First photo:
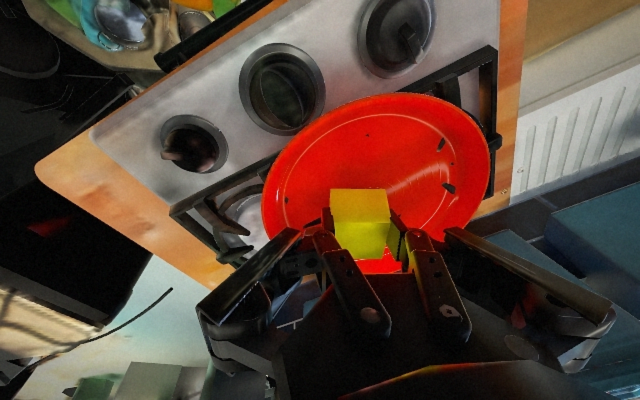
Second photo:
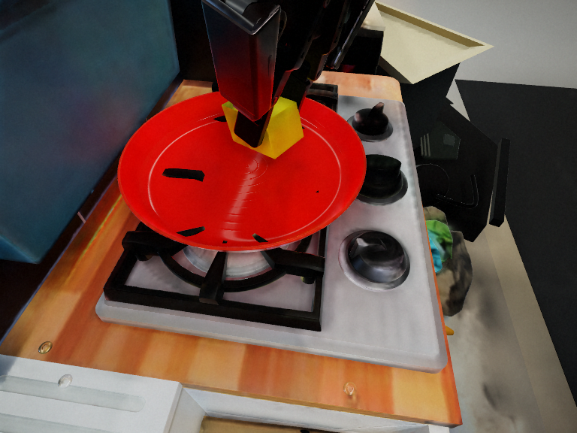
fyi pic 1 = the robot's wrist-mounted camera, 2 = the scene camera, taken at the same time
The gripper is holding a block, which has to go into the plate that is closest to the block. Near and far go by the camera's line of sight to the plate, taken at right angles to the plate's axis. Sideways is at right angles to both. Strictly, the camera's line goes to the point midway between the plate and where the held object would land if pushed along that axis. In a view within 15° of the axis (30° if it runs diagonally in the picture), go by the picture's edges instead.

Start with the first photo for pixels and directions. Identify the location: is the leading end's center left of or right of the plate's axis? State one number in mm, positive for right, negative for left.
-13

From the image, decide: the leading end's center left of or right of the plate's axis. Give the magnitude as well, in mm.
left, 13 mm

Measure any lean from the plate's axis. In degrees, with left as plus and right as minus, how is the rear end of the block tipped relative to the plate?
+6°

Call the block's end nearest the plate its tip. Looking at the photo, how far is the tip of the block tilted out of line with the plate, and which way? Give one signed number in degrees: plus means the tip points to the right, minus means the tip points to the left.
6°

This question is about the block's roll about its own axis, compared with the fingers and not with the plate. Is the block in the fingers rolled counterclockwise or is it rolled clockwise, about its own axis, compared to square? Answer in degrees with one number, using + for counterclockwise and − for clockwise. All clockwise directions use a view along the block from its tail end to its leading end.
-1

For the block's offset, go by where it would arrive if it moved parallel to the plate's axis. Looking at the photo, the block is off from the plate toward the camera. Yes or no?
Yes
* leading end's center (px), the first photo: (355, 209)
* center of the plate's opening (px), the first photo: (375, 213)
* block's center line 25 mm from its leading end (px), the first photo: (359, 232)
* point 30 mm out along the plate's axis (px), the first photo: (387, 240)
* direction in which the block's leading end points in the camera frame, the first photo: [0.00, -0.62, 0.79]
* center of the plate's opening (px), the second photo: (245, 150)
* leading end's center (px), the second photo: (269, 138)
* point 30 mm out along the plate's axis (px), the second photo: (241, 115)
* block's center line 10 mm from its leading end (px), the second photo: (269, 127)
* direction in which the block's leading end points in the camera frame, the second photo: [-0.06, 0.71, 0.70]
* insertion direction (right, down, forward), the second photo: [-0.02, 0.64, 0.76]
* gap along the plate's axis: 3 mm
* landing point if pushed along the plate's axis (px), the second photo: (269, 141)
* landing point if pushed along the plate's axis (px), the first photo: (354, 206)
